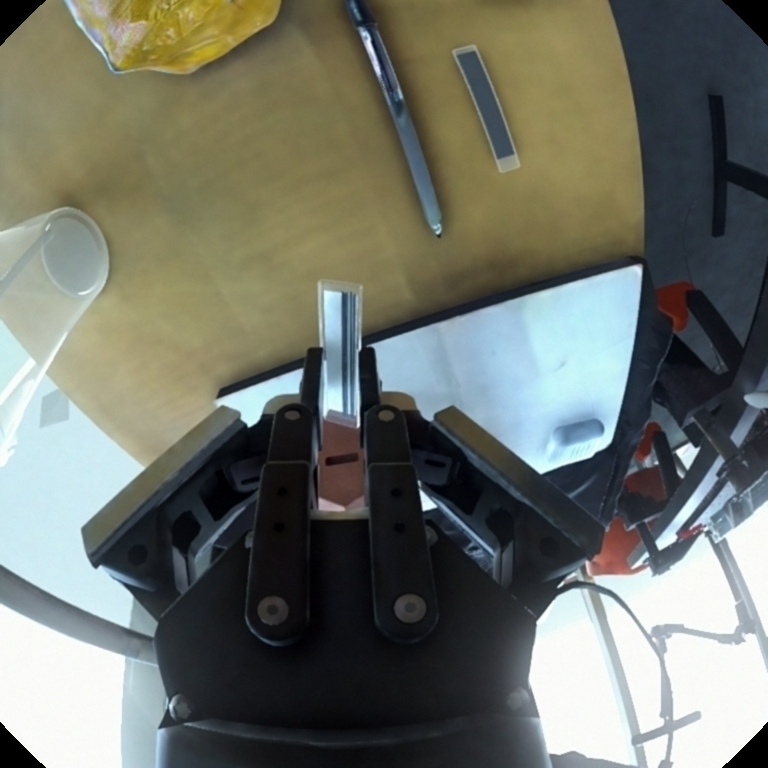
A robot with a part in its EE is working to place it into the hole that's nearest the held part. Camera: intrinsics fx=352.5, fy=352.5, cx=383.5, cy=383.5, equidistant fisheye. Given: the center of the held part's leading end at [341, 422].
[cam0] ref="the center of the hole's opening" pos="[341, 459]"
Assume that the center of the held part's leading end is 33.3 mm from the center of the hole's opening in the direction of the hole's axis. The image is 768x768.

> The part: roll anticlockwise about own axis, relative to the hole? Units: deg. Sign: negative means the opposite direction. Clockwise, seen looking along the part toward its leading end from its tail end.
-24

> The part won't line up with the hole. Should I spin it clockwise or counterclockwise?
Spin it 24° counterclockwise.

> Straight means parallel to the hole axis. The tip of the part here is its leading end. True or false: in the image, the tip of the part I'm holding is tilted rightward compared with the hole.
False

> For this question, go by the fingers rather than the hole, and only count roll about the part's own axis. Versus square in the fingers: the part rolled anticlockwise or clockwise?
Clockwise

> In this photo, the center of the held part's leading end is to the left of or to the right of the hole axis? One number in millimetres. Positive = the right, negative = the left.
6.4

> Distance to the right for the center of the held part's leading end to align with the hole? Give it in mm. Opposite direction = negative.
-6.4

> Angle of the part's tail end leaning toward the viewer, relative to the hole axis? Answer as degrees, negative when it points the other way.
-1

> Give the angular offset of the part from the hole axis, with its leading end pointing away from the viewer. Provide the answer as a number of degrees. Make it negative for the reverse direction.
-1

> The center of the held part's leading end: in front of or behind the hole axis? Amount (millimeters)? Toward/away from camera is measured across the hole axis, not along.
6.0 mm in front

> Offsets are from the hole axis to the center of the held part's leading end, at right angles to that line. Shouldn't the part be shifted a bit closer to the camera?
No

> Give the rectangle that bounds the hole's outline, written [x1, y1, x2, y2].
[325, 452, 358, 466]

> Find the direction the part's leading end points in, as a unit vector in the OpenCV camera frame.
[-0.06, 0.80, 0.60]

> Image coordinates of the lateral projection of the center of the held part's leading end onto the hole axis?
[326, 418]

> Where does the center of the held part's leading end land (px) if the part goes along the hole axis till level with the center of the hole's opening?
[356, 463]

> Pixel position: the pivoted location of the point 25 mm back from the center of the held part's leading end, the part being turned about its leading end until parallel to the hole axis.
[328, 382]
